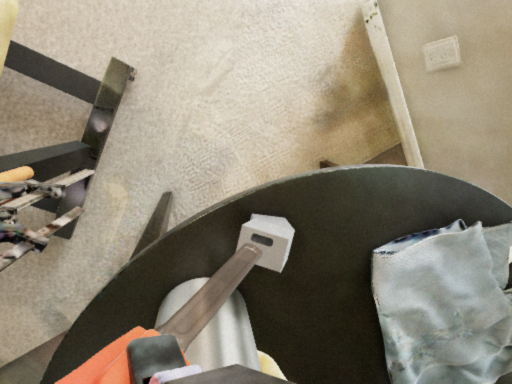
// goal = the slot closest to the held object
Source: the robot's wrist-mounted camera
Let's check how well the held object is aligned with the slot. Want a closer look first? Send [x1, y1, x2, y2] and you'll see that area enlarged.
[200, 190, 300, 290]
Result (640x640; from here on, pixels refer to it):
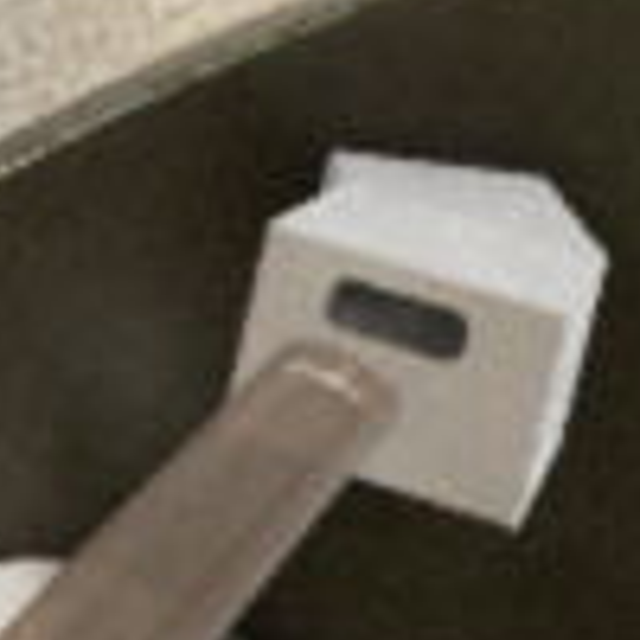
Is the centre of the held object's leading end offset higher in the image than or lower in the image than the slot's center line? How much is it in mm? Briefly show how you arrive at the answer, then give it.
Leading end at (352, 372), slot at (396, 319)
Gap along the axis ≈ 2.0 mm
Pushed straight in, it lands at (355, 369)
Its miss has a component of 52.6 px toward the bottom of the picture
Scale that way ≈ 5.74 px/mm
Offset = 52.6 / 5.74 = 9.2 mm
=> lower, 9.2 mm
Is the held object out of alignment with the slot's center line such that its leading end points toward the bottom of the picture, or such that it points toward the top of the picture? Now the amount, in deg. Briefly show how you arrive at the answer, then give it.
Leading end at (352, 372)
50 mm back along its center line: (265, 465)
If it were straight, that would be at (261, 459)
The difference has a component of 6.3 px toward the bottom of the picture
At about 6.85 px/mm, that's 6.3 / 6.85 = 0.9 mm
Its tail end leans asin(0.9 / 50) = 1° that way, so its leading end points toward the top of the picture
=> up, 1°
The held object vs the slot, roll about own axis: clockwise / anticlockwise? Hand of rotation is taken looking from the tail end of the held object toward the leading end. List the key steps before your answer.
Across its leading end, its midline runs from (318, 352) to (387, 392)
Matched to the slot, that would run from (315, 360) to (390, 384)
So it's rolled about 13° clockwise
=> clockwise
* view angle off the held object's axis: 21°
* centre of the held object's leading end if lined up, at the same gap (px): (393, 322)
